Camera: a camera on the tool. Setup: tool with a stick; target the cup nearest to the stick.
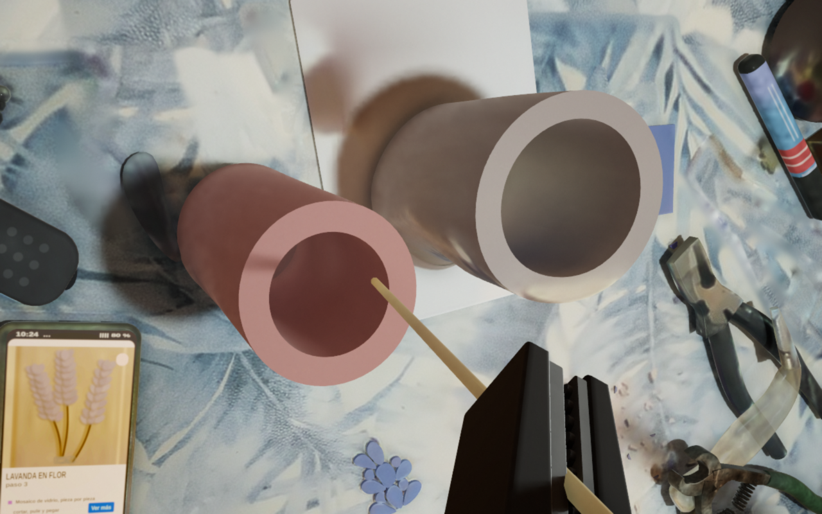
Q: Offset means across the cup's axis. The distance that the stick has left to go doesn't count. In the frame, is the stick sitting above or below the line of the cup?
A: Above
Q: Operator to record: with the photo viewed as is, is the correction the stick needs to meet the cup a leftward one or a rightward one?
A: Leftward
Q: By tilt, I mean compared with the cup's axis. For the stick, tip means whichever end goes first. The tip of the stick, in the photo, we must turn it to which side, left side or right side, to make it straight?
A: left
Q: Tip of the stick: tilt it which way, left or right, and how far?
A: 12° to the left
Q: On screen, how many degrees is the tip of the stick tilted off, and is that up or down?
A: 6°, down
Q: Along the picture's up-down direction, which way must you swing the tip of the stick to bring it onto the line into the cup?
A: Upward
